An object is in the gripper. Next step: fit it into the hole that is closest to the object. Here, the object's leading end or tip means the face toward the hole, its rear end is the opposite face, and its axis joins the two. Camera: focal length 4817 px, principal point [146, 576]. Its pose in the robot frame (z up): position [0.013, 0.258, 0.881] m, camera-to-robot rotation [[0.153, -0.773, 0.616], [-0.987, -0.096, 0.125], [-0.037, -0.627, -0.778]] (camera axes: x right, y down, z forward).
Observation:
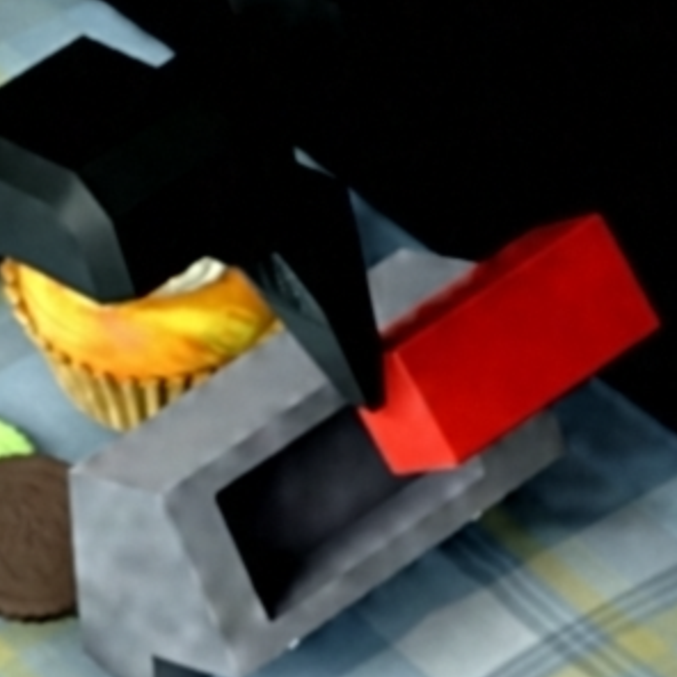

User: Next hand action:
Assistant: Swing the object's rear end 9° down in the image and 10° away from the camera, pivoting on its leading end. Move the object 34.2 mm down in the image and 4.9 mm toward the camera. Then slide it straight in.
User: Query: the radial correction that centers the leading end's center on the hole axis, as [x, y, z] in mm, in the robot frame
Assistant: [-27.7, 8.0, -19.1]
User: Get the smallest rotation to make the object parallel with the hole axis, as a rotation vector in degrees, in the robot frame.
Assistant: [11, -8, 1]
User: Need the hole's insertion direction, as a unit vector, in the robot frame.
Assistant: [0.55, 0.64, -0.53]
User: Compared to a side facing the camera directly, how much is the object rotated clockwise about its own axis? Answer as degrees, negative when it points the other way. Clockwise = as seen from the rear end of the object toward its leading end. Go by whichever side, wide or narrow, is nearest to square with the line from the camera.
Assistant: -22
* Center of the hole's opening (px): [351, 484]
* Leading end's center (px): [465, 349]
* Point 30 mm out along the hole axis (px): [429, 503]
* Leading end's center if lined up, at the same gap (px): [413, 499]
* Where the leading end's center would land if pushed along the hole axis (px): [403, 336]
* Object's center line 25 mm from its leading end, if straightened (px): [534, 362]
